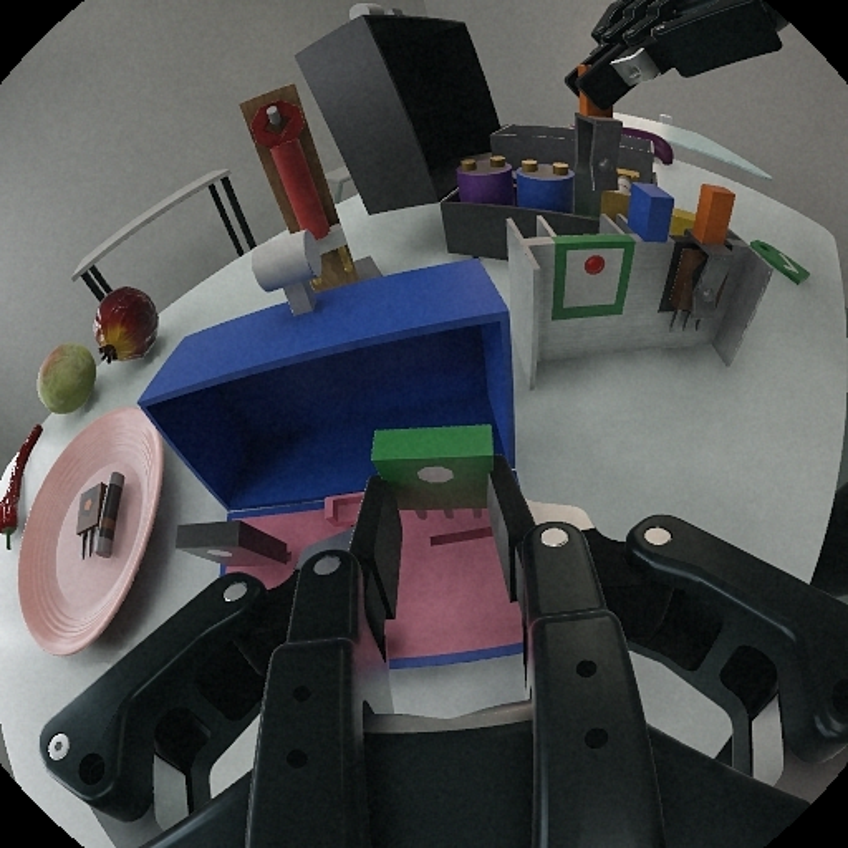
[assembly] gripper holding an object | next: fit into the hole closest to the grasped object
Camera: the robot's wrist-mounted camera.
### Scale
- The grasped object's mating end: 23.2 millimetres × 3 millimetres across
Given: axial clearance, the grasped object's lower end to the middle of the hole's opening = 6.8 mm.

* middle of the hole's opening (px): (462, 536)
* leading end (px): (450, 518)
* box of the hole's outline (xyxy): [430, 526, 494, 546]
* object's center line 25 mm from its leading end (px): (443, 490)
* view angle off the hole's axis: 19.4 deg
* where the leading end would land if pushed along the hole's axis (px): (452, 524)
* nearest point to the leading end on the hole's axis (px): (460, 530)
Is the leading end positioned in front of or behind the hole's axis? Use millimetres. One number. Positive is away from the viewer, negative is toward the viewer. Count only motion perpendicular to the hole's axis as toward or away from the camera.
+5.8
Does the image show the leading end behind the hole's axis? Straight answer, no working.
yes
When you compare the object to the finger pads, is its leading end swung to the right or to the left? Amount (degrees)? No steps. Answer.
1.1 deg right
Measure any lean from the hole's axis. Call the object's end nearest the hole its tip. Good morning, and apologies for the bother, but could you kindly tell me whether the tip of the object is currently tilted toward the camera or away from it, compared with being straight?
Away
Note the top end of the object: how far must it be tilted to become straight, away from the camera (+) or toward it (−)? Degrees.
1.8°
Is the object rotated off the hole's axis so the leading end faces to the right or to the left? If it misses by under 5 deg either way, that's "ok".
ok
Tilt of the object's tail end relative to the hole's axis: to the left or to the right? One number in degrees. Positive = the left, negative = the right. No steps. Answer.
-0.9
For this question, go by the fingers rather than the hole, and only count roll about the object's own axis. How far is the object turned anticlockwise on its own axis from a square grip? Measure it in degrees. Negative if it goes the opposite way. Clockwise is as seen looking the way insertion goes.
-7.4
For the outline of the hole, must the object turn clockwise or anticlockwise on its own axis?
anticlockwise
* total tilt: 2.0 deg
